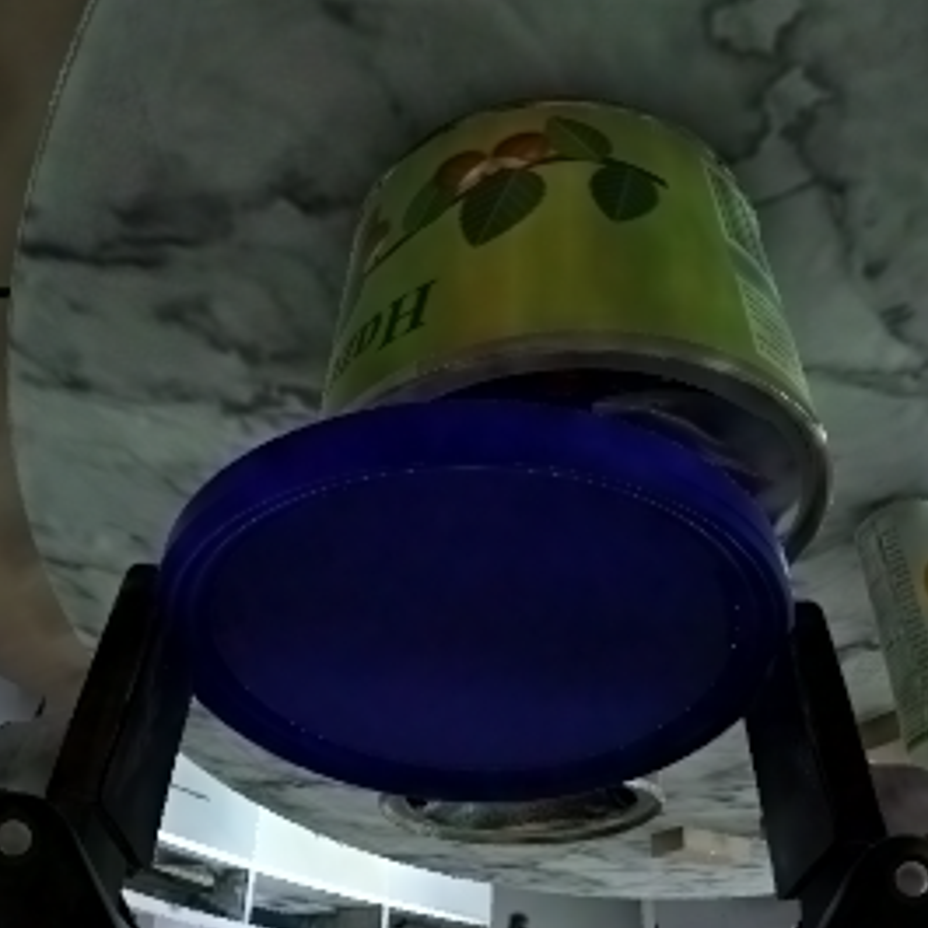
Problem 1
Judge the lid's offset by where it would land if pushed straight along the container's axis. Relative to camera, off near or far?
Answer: Near
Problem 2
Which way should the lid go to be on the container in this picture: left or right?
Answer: right
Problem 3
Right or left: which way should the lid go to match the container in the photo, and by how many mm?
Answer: Right, 14.5 mm
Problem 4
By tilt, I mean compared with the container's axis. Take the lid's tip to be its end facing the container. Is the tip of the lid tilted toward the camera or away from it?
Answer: away
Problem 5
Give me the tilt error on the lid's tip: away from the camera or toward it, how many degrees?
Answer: Away from the camera, 8°
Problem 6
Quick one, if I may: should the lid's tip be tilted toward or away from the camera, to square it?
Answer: Toward
